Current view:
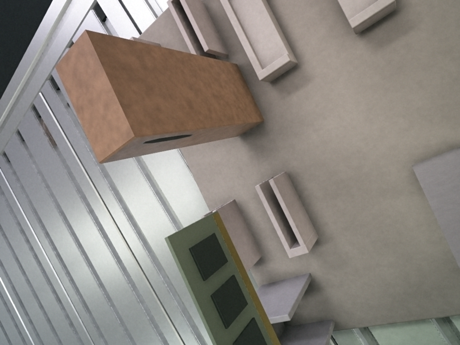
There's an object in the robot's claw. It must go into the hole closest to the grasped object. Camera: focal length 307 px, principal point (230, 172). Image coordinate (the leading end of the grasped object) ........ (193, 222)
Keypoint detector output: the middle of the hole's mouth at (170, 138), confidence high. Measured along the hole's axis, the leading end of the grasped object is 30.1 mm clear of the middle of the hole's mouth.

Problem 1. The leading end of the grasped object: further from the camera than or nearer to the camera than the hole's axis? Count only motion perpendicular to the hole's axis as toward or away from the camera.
Nearer

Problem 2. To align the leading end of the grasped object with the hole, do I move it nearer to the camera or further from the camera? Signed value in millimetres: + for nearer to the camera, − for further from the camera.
-15.8

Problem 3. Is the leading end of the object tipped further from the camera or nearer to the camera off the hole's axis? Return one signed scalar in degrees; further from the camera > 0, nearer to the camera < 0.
1

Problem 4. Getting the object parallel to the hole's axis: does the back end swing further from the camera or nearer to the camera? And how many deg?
Further, 1°

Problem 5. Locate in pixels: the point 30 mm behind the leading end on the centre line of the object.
(236, 314)

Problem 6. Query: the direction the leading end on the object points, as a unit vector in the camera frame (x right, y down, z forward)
[-0.43, -0.90, 0.07]

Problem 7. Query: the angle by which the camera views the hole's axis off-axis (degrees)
77°

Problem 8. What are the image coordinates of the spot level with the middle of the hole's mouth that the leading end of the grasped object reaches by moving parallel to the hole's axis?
(152, 133)
